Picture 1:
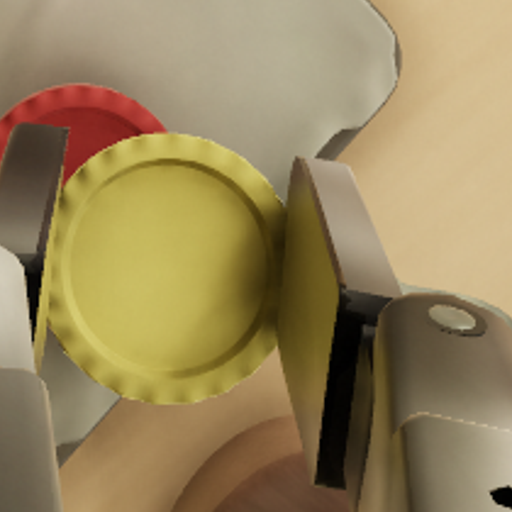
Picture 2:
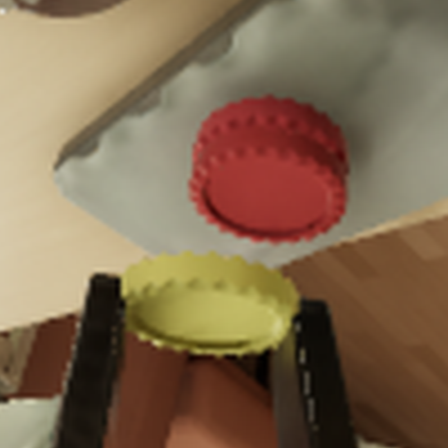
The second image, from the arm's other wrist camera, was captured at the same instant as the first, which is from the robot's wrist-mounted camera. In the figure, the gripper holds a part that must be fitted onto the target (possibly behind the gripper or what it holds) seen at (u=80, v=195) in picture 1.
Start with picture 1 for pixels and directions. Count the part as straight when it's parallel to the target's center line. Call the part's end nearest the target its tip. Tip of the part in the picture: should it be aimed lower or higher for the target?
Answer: higher
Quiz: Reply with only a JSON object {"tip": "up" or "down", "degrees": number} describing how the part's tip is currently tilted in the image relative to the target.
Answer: {"tip": "down", "degrees": 6}
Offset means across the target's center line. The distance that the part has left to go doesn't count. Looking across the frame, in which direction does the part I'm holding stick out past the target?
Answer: To the right.
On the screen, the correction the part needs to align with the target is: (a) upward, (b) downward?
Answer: (a) upward
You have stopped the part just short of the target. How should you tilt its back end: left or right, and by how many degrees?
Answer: Right, 5°
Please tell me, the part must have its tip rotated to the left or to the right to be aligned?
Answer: To the left.
